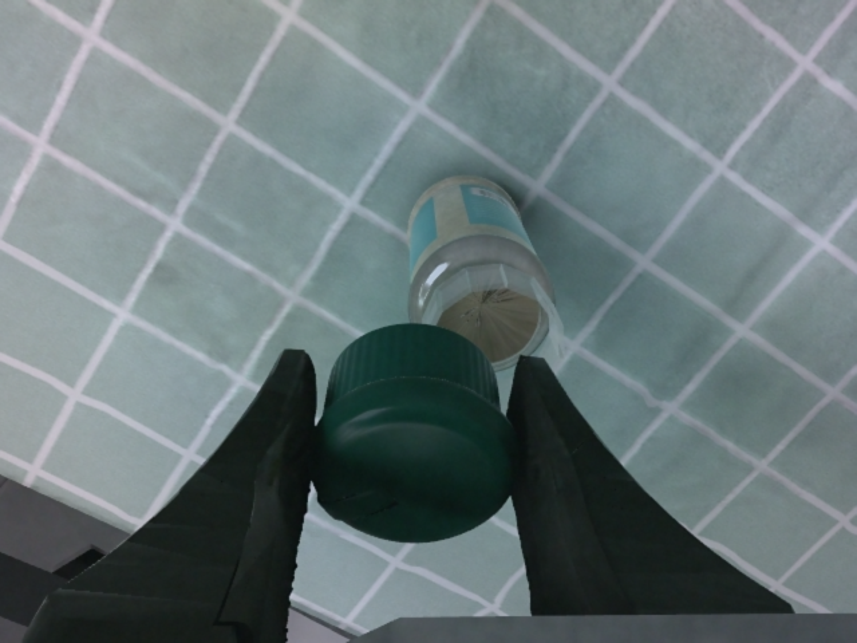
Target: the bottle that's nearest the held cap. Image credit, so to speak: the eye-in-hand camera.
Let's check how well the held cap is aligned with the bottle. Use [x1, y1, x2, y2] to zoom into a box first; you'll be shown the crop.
[120, 100, 570, 550]
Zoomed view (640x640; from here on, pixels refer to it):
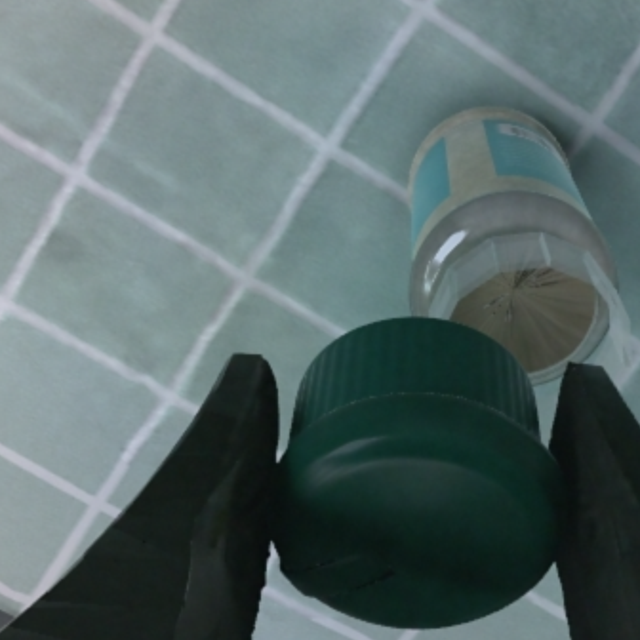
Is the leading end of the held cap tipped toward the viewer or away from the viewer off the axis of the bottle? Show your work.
Leading end at (416, 411)
20 mm back along its center line: (413, 518)
If it were straight, that would be at (416, 489)
The difference has a component of 30.6 px away from the viewer
At about 6.98 px/mm, that's 30.6 / 6.98 = 4.4 mm
Its rear end leans asin(4.4 / 20) = 13° that way, so its leading end points toward the viewer
Answer: Toward
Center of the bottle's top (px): (530, 354)
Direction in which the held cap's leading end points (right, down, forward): [0.00, -0.58, 0.81]
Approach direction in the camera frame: [-0.02, -0.39, 0.92]
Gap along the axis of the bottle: 16.3 mm
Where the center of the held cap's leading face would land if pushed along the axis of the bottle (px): (416, 361)
